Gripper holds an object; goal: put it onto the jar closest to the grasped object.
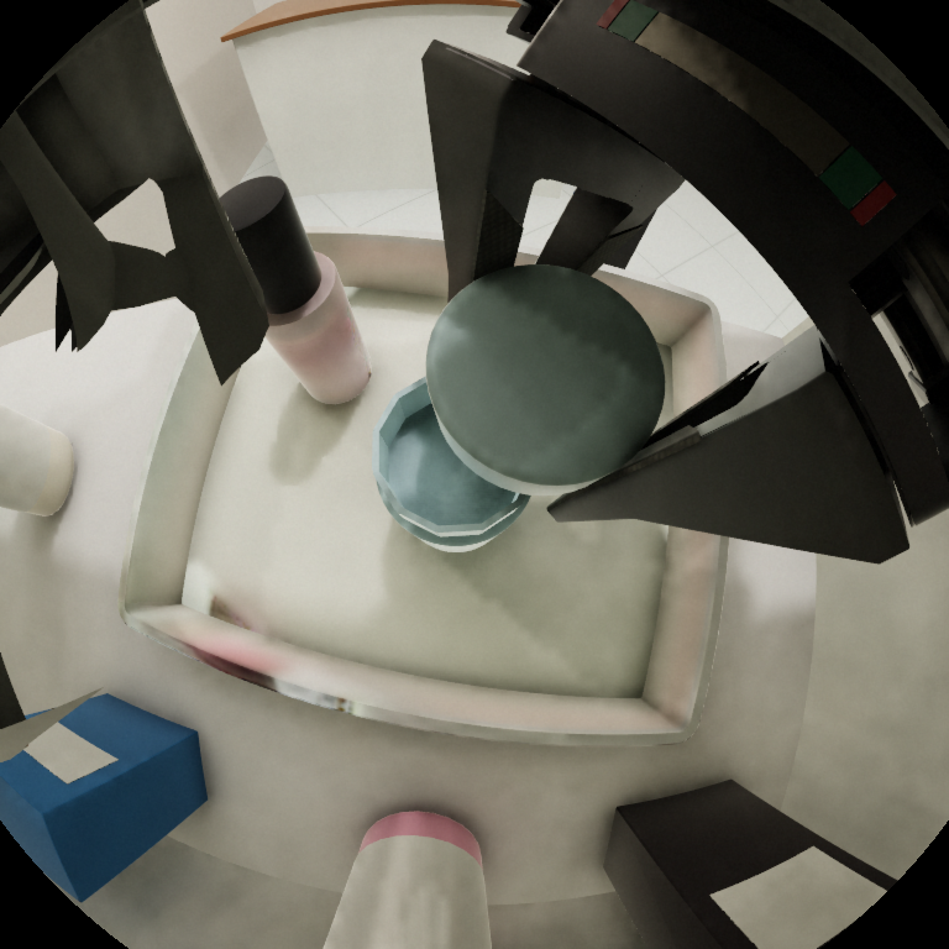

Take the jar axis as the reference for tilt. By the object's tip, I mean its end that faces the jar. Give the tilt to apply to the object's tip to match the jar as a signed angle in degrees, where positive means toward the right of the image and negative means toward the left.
-2°

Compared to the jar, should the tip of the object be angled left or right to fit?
Left.

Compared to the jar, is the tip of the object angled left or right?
Right.

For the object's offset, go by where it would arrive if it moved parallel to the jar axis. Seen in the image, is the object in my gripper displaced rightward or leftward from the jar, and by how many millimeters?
Rightward, 13.6 mm

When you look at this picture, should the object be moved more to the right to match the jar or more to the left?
left

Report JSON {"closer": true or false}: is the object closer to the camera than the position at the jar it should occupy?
{"closer": false}

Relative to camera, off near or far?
Far

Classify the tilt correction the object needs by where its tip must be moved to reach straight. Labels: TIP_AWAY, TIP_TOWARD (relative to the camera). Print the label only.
TIP_TOWARD

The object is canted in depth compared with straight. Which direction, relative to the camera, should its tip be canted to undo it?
Toward the camera
